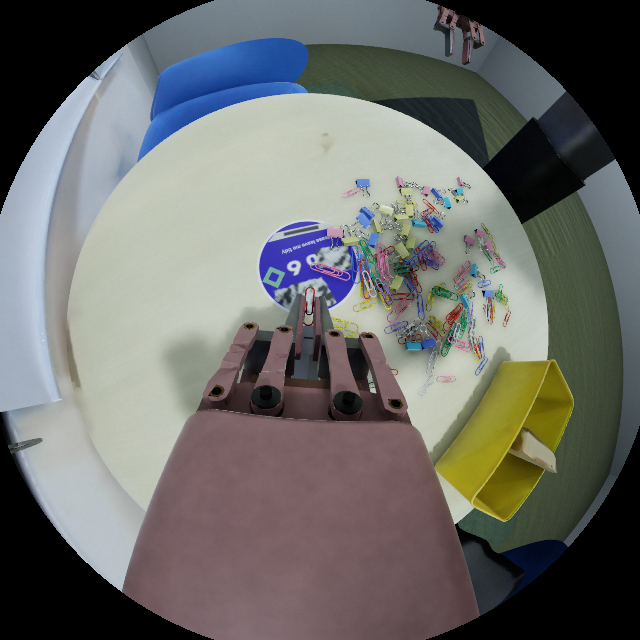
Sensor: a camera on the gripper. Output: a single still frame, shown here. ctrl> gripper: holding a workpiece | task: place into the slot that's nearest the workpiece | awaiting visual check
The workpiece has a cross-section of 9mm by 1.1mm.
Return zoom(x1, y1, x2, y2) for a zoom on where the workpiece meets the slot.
zoom(260, 280, 360, 380)
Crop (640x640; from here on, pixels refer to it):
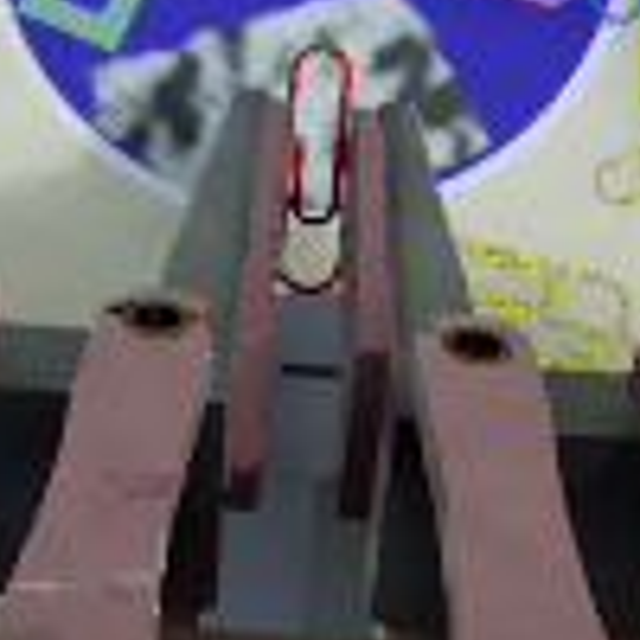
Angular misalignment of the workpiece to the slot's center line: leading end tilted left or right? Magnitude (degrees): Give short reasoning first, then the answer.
Leading end at (306, 293)
30 mm back along its center line: (327, 72)
If it were straight, that would be at (329, 72)
The difference has a component of 2.0 px left
At about 8.41 px/mm, that's 2.0 / 8.41 = 0.2 mm
Its tail end leans asin(0.2 / 30) = 0° that way
Answer: 0 degrees
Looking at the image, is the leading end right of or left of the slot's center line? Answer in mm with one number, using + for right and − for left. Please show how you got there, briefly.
Leading end at (306, 293), slot at (320, 371)
Gap along the axis ≈ 10.5 mm
Pushed straight in, it lands at (300, 363)
Its miss has a component of 21.2 px left
Scale that way ≈ 7.66 px/mm
Offset = 21.2 / 7.66 = 2.8 mm
Answer: -2.8
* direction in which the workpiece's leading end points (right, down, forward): [-0.10, 0.89, 0.45]
